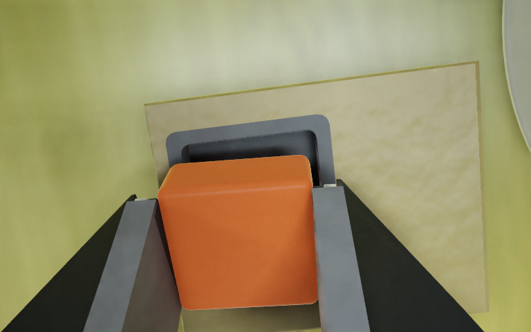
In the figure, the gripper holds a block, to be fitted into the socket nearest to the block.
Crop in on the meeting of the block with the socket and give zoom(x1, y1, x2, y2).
zoom(120, 22, 430, 332)
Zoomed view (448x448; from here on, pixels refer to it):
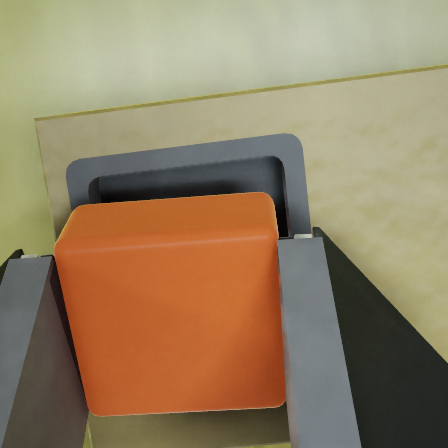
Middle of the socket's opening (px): (196, 261)
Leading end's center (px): (182, 281)
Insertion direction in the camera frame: [0.03, -0.18, 0.98]
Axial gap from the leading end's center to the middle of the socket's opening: 7.4 mm
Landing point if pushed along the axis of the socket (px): (185, 268)
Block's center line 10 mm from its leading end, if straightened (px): (177, 301)

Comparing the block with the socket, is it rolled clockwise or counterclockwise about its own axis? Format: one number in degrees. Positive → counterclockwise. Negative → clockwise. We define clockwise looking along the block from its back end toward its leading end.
-2

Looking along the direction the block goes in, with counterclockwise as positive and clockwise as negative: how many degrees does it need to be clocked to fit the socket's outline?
2°

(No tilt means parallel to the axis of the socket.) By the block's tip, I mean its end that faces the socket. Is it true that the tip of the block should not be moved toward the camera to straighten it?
Yes

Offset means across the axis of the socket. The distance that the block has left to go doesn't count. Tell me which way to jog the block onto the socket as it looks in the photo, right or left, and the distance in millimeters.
Right, 1.6 millimeters

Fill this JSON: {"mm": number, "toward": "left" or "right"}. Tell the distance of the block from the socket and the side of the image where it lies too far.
{"mm": 1.6, "toward": "left"}

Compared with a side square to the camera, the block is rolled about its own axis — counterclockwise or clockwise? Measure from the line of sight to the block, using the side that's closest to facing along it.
Counterclockwise

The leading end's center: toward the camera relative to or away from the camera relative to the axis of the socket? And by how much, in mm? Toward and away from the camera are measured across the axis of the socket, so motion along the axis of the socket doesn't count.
Away, 1.7 mm
